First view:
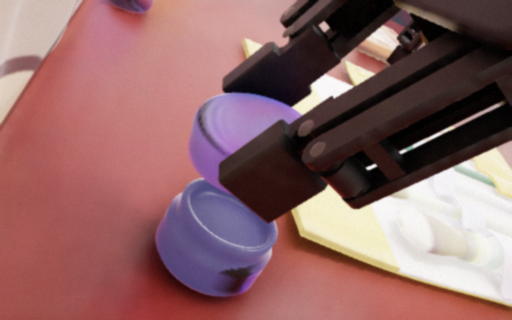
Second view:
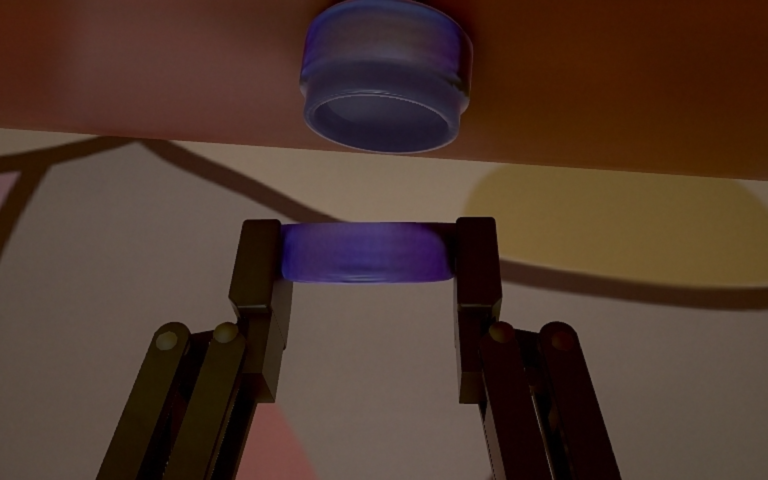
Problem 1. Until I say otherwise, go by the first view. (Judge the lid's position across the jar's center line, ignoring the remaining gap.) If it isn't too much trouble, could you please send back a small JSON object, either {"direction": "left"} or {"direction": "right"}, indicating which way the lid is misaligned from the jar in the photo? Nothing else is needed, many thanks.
{"direction": "left"}
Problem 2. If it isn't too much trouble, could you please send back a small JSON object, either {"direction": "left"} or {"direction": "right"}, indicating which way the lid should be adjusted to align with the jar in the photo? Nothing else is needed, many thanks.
{"direction": "right"}
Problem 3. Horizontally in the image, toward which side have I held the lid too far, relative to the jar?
The left.
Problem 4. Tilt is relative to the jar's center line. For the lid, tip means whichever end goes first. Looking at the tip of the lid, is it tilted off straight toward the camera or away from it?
Away
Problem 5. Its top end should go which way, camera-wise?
Away from the camera.
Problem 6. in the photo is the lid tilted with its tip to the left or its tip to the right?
right
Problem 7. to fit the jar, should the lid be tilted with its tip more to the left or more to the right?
left
